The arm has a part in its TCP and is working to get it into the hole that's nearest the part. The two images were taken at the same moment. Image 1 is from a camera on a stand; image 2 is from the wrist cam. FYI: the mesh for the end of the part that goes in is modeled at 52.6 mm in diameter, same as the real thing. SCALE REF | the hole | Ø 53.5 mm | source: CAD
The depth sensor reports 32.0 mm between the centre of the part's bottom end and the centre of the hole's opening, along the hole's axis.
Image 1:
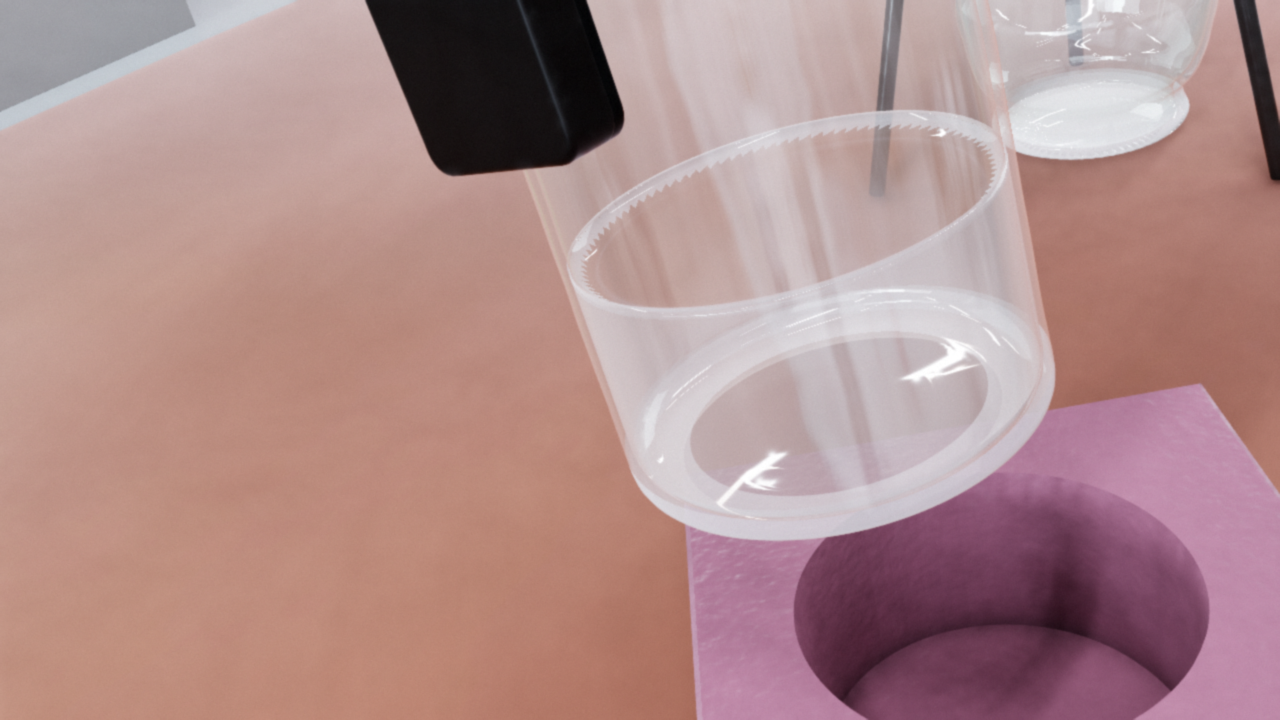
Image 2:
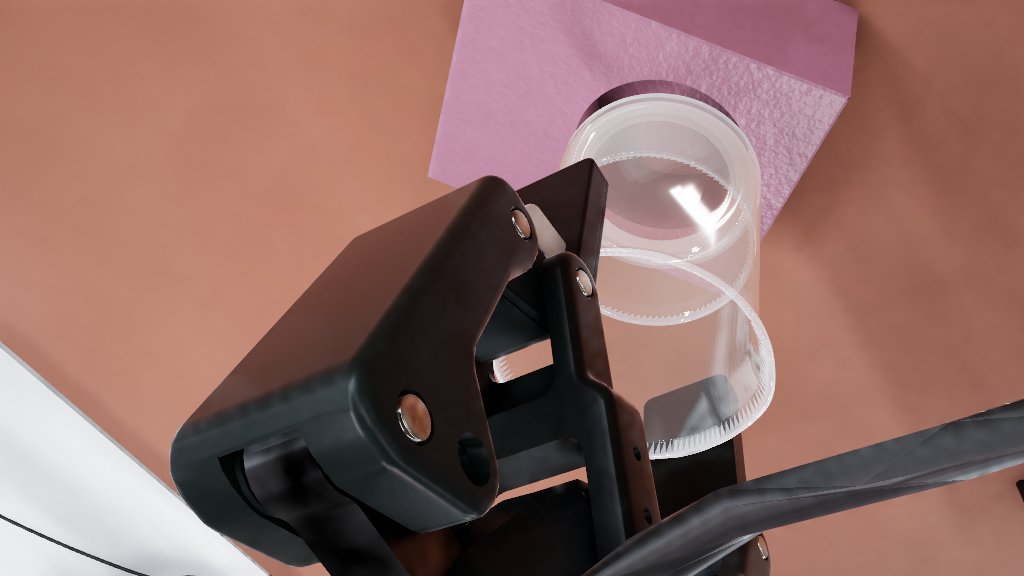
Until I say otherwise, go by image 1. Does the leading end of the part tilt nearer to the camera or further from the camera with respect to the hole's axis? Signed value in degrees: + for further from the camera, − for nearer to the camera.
-4
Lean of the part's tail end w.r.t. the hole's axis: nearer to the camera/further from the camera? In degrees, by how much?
4° further
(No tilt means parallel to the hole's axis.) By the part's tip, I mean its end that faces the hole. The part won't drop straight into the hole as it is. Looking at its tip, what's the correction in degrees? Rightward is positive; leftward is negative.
-5°
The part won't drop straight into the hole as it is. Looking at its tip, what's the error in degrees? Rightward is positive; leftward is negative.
+5°
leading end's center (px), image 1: (838, 418)
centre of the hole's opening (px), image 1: (992, 594)
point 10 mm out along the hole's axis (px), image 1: (986, 537)
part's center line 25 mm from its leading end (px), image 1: (789, 237)
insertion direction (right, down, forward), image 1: [0.21, 0.84, 0.50]
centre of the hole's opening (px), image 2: (658, 159)
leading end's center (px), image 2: (659, 179)
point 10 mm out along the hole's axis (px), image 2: (652, 177)
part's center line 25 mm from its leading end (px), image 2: (649, 233)
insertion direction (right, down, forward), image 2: [0.31, -0.65, 0.69]
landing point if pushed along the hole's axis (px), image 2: (680, 117)
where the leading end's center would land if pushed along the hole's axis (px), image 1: (869, 610)
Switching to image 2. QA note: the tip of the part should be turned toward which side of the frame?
Right
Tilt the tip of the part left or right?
Right
